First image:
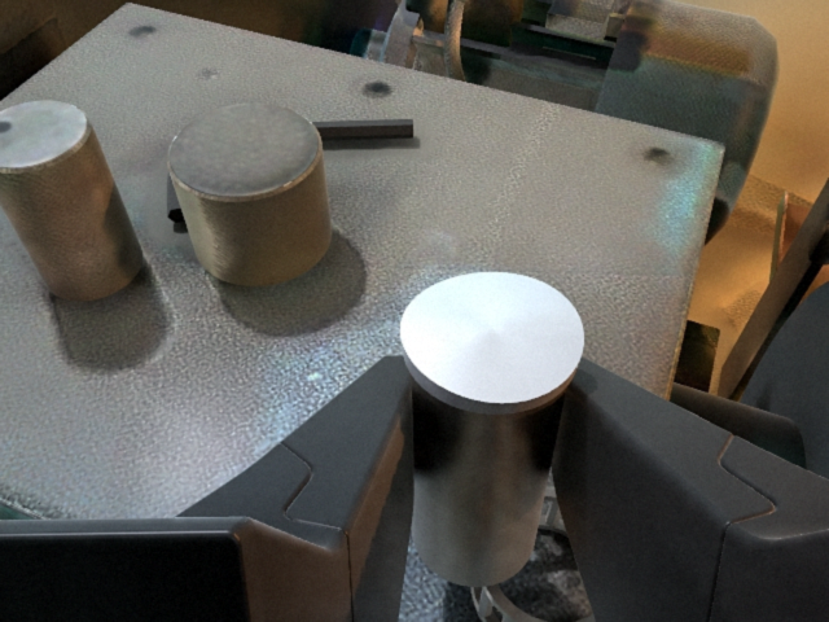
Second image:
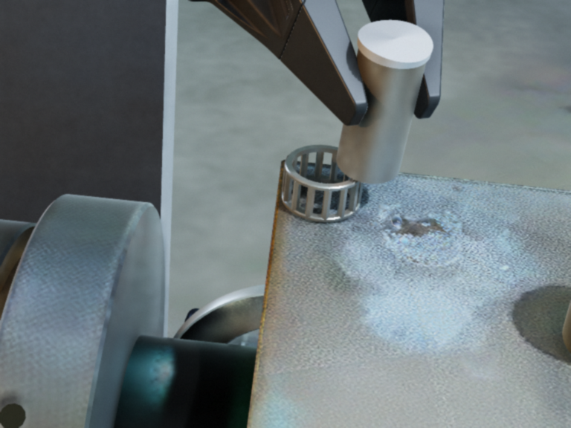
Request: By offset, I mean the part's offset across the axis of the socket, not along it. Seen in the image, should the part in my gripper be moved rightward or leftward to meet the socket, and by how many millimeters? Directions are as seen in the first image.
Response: Rightward, 13 mm
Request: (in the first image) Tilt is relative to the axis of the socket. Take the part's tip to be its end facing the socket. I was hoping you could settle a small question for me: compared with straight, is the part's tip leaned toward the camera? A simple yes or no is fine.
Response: Yes
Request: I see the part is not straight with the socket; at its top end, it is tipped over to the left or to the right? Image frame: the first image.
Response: It is tipped to the left.
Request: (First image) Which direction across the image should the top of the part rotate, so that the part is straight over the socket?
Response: Right
